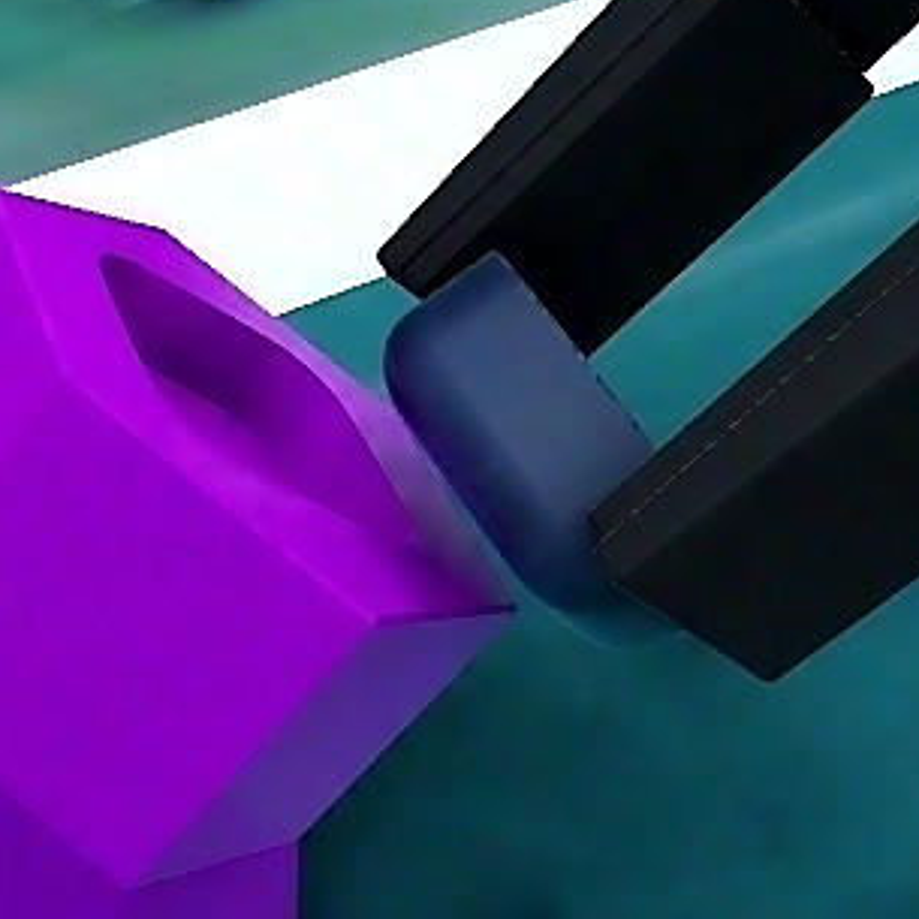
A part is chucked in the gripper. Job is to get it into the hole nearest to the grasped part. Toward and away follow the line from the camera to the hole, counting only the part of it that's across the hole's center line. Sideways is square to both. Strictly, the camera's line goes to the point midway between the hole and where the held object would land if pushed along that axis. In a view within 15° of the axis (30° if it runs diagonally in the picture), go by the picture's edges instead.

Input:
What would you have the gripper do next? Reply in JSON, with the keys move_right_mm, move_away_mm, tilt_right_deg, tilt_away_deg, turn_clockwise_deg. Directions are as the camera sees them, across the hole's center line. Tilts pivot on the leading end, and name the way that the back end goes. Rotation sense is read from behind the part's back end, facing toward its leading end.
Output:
{"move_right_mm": -22.0, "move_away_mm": 1.0, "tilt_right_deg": -12, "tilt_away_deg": -11, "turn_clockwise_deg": 26}
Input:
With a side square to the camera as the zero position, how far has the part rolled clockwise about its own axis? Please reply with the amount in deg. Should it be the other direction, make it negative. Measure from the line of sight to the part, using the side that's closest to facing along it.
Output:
17
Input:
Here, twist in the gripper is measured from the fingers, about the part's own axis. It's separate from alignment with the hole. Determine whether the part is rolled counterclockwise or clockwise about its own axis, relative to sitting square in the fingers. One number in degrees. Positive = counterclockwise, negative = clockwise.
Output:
21
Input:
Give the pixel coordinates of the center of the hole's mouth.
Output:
[254, 393]
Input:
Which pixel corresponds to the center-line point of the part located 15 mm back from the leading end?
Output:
[621, 416]
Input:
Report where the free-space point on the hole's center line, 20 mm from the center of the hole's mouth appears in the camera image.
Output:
[393, 231]
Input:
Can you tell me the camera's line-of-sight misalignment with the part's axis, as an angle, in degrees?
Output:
86°
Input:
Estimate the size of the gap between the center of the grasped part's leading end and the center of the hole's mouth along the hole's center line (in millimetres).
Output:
5.7 mm
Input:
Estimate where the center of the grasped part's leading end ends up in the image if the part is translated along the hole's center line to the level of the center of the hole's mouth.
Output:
[437, 561]
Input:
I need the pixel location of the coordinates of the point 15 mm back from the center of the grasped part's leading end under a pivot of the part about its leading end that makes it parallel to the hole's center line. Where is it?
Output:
[594, 393]
